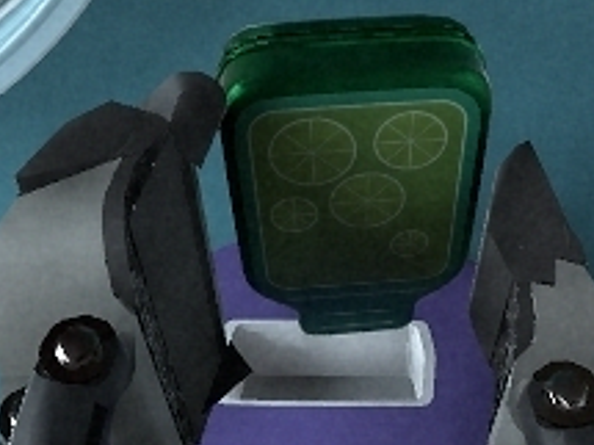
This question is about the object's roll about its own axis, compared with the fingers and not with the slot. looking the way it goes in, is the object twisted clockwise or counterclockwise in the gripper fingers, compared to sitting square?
counterclockwise
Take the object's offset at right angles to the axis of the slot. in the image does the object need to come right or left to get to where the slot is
left
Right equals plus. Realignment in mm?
-6.7 mm
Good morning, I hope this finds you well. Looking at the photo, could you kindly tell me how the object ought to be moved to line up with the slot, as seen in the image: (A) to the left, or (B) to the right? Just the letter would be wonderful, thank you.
A
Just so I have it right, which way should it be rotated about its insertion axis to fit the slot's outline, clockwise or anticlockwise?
Clockwise
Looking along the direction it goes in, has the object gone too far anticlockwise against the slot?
Yes
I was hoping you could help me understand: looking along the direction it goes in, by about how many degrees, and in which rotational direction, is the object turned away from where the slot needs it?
6° counterclockwise
